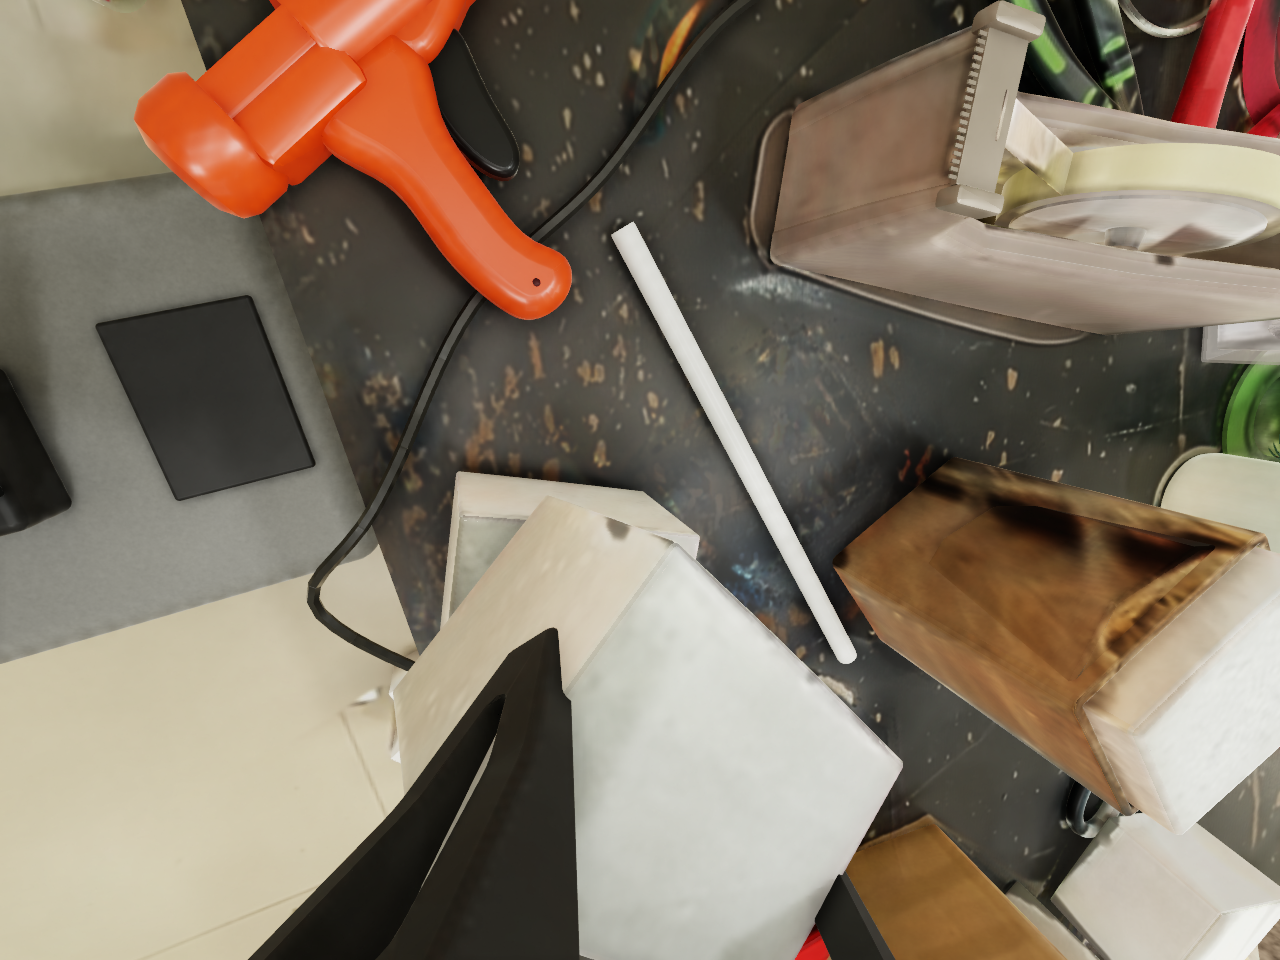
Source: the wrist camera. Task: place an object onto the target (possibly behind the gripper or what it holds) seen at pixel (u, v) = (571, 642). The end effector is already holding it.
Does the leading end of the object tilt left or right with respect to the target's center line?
left

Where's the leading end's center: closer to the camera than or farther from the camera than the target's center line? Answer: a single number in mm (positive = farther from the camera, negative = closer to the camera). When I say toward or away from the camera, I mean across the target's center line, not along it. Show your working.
Leading end at [575, 659], target at [571, 642]
Gap along the axis ≈ 16.2 mm
Pushed straight on, it lands at [566, 634]
Its miss has a component of 9.0 px closer to the camera
Scale that way ≈ 2.63 px/mm
Offset = 9.0 / 2.63 = 3.4 mm
Final answer: -3.4

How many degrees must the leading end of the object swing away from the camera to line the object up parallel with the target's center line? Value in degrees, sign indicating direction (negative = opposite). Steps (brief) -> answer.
Leading end at [575, 659]
50 mm back along its center line: [643, 733]
If it were straight, that would be at [615, 767]
The difference has a component of 15.9 px closer to the camera
At about 3.51 px/mm, that's 15.9 / 3.51 = 4.5 mm
Its tail end leans asin(4.5 / 50) = 5° that way, so its leading end points farther from the camera
Final answer: -5

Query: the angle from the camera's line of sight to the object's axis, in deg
28 deg

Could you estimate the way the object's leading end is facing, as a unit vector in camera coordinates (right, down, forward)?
[-0.42, -0.08, 0.90]

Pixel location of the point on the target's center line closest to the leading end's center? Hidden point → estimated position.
[580, 667]
